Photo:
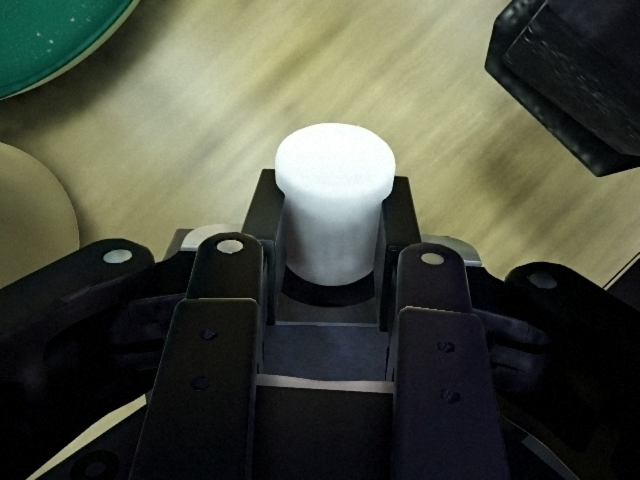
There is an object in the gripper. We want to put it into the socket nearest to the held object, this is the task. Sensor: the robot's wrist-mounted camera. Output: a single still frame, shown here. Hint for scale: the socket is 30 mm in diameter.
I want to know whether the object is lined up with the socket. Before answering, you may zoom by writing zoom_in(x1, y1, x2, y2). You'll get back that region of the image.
zoom_in(190, 100, 440, 350)
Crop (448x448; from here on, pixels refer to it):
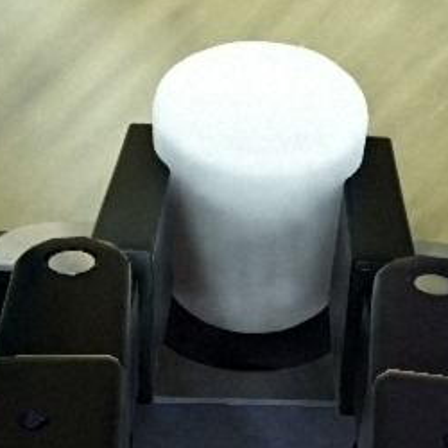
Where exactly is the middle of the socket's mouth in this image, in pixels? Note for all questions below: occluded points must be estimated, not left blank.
(248, 312)
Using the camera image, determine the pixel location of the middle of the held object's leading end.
(251, 272)
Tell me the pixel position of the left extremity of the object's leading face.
(163, 267)
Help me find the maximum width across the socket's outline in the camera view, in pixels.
204 px
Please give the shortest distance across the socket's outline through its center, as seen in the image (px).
108 px
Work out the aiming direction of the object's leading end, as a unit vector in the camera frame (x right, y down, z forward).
[-0.02, 0.71, 0.70]
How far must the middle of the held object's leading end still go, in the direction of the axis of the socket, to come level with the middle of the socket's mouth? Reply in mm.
4.2 mm
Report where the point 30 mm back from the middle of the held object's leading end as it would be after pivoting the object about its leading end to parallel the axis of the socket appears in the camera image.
(261, 80)
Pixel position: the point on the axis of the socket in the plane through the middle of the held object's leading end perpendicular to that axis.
(249, 288)
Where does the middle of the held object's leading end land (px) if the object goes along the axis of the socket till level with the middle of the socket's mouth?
(250, 296)
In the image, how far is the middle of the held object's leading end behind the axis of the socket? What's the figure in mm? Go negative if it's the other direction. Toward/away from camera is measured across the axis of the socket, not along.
+4.6
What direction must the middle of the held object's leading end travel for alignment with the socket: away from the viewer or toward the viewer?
Toward
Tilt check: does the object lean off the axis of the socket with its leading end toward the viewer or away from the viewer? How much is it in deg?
Away, 16°
